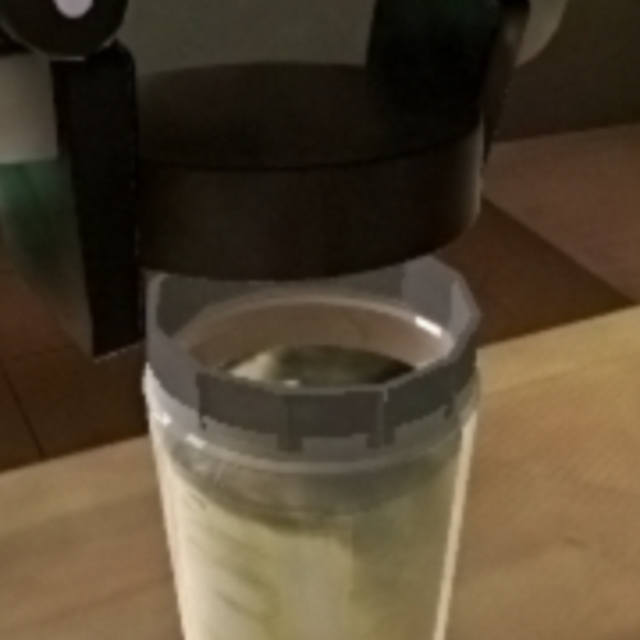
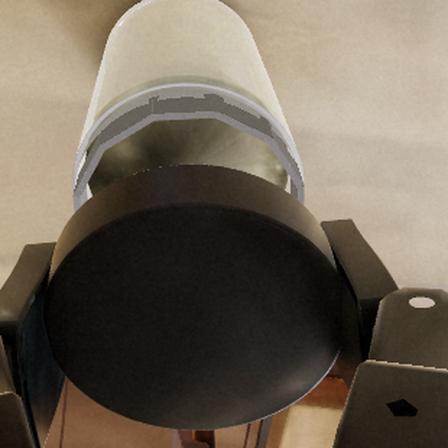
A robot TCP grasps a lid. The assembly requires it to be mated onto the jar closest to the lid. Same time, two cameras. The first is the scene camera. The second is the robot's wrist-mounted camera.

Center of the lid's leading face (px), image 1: [286, 207]
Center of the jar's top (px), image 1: [317, 298]
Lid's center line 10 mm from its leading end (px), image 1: [278, 130]
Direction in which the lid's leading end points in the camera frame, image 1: [-0.03, 0.79, 0.62]
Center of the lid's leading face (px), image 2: [192, 279]
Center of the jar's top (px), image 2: [189, 218]
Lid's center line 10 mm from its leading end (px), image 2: [195, 317]
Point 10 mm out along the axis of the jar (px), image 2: [189, 246]
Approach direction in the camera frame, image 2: [0.01, -0.35, 0.94]
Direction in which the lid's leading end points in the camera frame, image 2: [-0.02, -0.43, 0.90]
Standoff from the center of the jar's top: 10.9 mm
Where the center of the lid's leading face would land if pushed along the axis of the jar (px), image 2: [192, 246]
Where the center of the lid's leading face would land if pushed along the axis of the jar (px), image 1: [288, 280]
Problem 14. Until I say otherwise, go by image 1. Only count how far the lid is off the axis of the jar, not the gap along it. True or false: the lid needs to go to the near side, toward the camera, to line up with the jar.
True
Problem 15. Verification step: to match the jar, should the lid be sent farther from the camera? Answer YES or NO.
NO
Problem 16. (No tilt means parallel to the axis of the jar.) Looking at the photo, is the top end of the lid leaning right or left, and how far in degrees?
Left, 4°
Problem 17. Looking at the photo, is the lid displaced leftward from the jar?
Yes
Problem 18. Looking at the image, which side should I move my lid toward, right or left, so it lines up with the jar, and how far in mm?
Right, 4.0 mm
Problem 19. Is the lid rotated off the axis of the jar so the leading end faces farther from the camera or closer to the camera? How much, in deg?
Closer, 4°
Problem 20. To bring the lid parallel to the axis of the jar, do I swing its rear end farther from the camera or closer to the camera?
Closer
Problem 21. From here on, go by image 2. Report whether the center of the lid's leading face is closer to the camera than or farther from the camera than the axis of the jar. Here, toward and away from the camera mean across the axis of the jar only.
Farther
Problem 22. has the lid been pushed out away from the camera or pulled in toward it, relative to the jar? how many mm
pushed out away from the camera, 6.5 mm
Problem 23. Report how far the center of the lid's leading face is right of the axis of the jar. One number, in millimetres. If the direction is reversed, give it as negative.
0.4
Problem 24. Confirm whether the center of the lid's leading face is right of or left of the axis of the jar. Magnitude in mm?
Right, 0.4 mm
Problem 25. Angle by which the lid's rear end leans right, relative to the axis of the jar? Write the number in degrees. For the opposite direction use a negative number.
1
